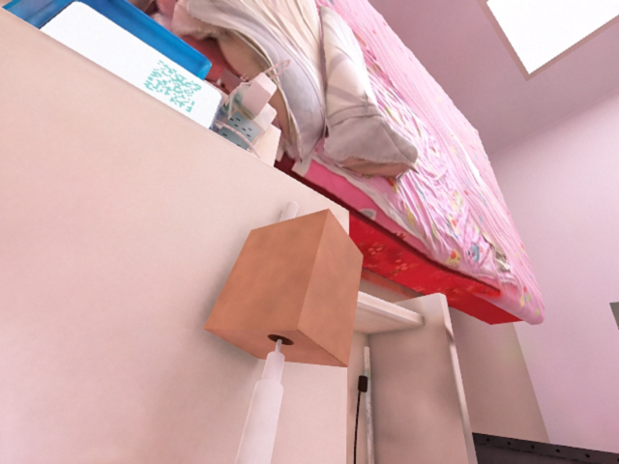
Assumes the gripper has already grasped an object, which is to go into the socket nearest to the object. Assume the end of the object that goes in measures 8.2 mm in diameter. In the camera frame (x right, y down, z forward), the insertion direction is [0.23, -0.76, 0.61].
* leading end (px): (279, 339)
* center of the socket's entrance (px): (280, 339)
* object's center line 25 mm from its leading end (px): (261, 422)
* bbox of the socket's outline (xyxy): [267, 334, 293, 345]
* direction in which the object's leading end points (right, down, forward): [0.10, -0.53, 0.84]
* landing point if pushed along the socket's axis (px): (281, 335)
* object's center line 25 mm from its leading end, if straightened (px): (253, 428)

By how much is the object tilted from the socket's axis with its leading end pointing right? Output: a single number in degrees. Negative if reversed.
-4

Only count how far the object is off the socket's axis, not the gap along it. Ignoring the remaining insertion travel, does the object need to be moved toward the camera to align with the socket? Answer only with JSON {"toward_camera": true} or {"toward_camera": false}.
{"toward_camera": false}

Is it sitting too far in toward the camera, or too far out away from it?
Too far in toward the camera

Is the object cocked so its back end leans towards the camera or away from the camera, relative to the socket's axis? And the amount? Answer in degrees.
towards, 20 deg

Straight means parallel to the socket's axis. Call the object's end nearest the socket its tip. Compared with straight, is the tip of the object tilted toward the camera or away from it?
The tip is tilted 20° away from the camera.
